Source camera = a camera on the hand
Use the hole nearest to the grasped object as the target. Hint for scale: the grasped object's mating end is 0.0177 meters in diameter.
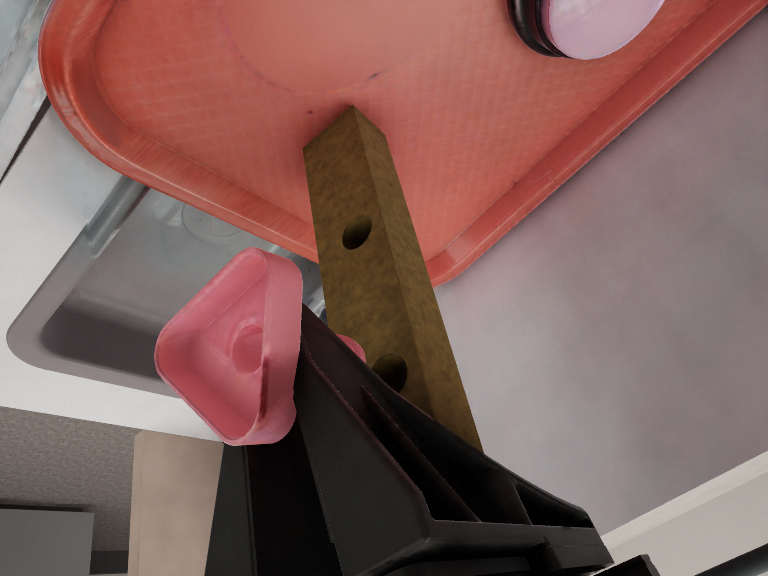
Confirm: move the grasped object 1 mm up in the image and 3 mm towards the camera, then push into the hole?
No. That move goes the wrong way. Swing the grasped object's back end 8° up in the image and 9° away from the camera, pivoting on its leading end. Shift the grasped object 1 mm up in the image and 3 mm away from the camera. Then push it straight in.
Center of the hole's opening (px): [387, 376]
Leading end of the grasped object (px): [349, 363]
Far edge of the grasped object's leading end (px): [332, 357]
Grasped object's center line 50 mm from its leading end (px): [234, 346]
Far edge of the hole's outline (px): [371, 369]
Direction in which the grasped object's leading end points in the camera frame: [0.55, 0.21, 0.81]

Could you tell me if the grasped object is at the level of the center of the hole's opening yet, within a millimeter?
No
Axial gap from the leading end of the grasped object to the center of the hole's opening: 25 mm
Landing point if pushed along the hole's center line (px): [393, 380]
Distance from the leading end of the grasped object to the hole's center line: 3 mm
